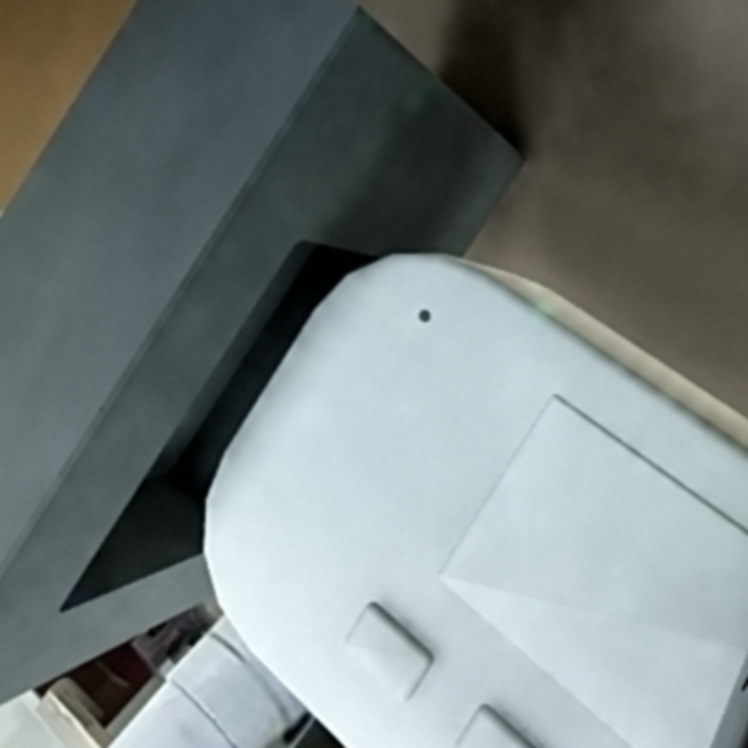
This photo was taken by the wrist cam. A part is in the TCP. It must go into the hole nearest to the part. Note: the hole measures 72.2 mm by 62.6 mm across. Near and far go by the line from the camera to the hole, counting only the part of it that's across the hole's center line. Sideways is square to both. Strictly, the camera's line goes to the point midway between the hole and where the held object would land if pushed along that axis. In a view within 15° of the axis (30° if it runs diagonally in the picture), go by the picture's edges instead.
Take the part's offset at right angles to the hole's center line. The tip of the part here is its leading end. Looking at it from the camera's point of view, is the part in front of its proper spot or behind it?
behind
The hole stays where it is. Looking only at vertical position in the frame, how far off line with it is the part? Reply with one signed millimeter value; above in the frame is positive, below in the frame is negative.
+14.3 mm
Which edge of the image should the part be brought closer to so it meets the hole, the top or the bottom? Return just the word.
bottom
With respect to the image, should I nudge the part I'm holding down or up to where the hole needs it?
down
